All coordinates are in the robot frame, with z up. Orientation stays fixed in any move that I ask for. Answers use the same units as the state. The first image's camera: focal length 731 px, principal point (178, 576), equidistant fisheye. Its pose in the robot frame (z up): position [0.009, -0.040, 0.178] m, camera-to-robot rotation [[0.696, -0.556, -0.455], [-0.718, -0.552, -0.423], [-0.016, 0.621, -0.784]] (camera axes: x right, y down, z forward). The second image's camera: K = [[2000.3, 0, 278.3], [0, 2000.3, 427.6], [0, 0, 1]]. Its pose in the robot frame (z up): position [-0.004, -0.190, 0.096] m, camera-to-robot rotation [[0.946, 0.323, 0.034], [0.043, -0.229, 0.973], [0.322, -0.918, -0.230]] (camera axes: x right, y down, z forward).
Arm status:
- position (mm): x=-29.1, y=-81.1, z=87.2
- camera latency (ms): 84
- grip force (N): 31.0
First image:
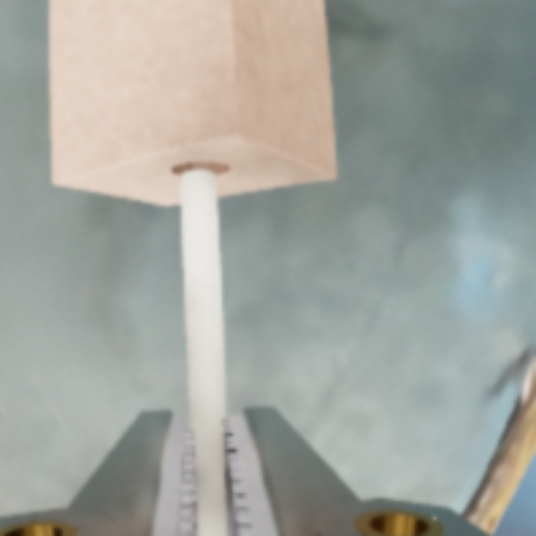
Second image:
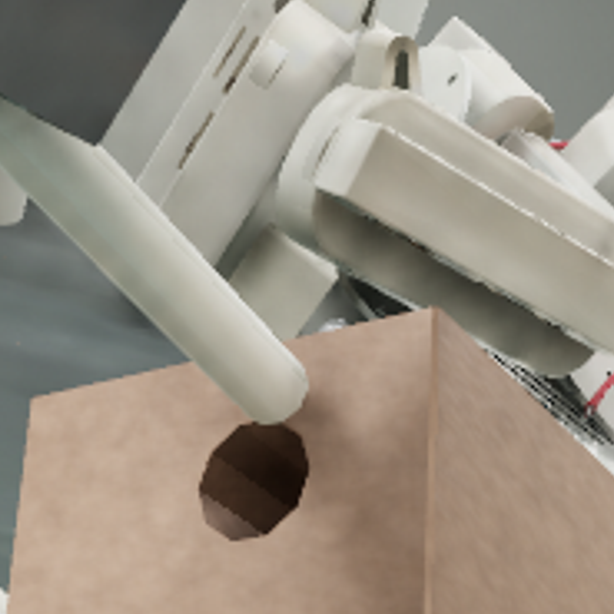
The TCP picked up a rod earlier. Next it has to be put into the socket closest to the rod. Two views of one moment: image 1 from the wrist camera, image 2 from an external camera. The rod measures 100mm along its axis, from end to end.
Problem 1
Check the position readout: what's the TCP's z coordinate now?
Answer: 87.2

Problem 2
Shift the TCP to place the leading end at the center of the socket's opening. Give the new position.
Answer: x=-28.6, y=-81.3, z=80.6

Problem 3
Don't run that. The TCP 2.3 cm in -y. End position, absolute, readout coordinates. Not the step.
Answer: x=-29.1, y=-104.1, z=87.2
